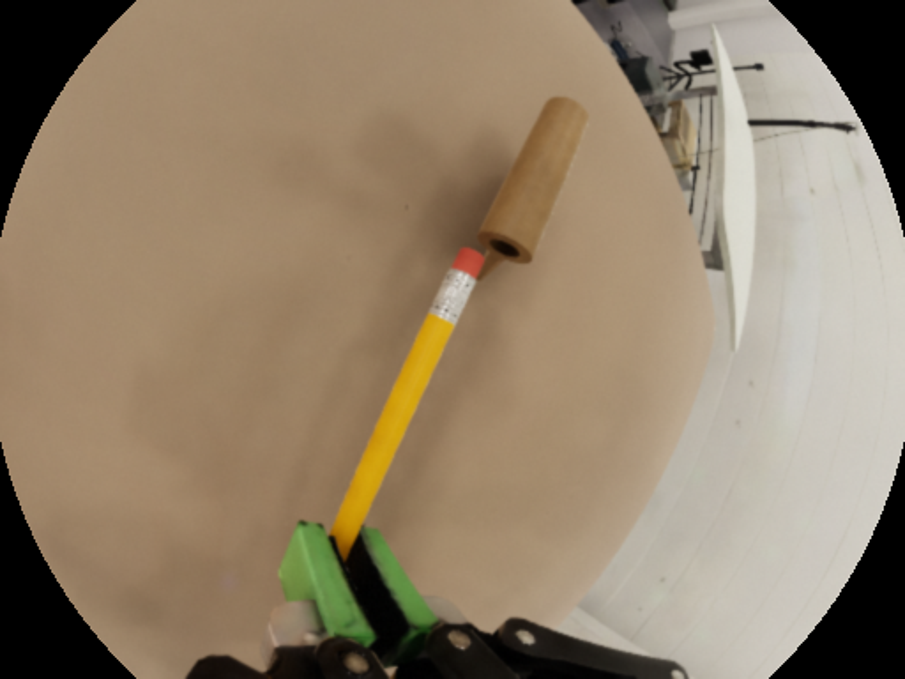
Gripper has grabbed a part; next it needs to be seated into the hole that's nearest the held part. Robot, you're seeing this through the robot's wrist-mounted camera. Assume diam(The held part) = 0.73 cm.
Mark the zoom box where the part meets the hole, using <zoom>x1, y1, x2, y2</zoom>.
<zoom>360, 160, 580, 380</zoom>
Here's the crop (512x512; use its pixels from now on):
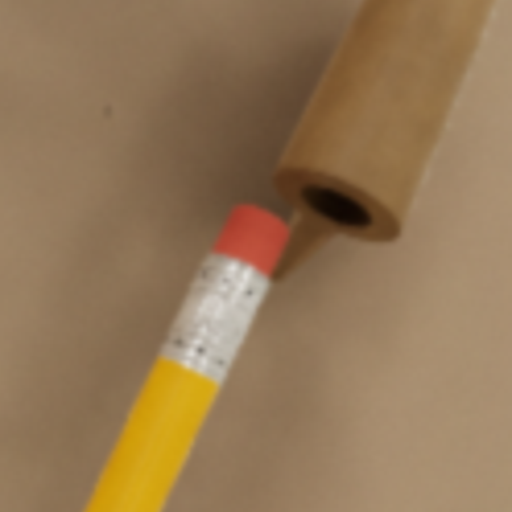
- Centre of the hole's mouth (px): [336, 207]
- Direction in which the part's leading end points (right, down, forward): [0.42, -0.90, 0.06]
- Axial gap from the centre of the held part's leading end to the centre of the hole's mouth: 6 mm
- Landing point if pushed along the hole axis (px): [286, 170]
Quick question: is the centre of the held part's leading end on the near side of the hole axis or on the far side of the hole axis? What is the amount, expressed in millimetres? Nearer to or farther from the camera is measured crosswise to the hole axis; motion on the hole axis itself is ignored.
4 mm to the near side
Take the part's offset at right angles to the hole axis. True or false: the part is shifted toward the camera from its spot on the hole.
True
